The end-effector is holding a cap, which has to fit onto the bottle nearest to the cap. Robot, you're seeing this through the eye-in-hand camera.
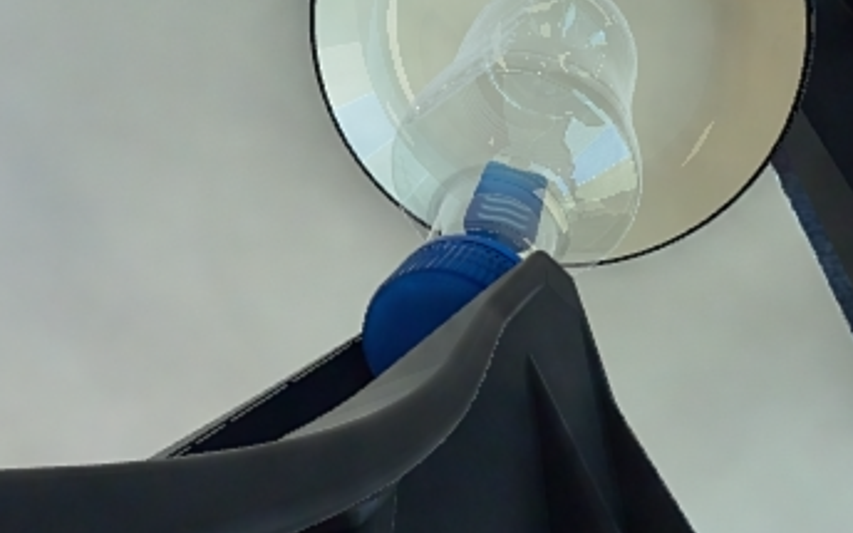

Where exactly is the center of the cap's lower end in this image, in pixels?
(471, 310)
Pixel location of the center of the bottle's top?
(482, 275)
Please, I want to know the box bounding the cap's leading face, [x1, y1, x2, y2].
[396, 233, 552, 381]
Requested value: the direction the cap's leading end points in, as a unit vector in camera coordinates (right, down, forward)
[0.29, -0.30, 0.91]
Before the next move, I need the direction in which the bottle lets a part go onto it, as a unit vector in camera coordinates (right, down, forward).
[0.18, -0.51, 0.84]
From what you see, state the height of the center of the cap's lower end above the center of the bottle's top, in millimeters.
7.2
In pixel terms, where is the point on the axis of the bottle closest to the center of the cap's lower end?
(475, 299)
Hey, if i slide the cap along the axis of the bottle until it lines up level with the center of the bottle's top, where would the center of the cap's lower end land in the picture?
(479, 286)
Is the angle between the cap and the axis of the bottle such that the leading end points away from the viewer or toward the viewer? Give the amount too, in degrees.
11° away
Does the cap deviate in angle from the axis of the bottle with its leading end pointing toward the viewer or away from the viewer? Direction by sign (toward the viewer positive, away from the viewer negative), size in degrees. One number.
-11
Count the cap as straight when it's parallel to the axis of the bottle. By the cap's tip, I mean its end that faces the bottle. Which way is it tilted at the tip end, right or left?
right
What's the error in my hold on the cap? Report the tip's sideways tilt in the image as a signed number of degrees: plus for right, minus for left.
10°
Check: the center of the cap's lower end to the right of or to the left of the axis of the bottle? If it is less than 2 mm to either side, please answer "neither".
neither
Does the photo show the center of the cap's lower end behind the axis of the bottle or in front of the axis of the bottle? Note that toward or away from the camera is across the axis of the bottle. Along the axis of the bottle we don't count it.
Behind
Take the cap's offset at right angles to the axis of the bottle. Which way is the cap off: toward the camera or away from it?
Away from the camera, 3.0 mm.
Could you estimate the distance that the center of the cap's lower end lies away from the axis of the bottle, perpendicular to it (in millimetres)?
3.0
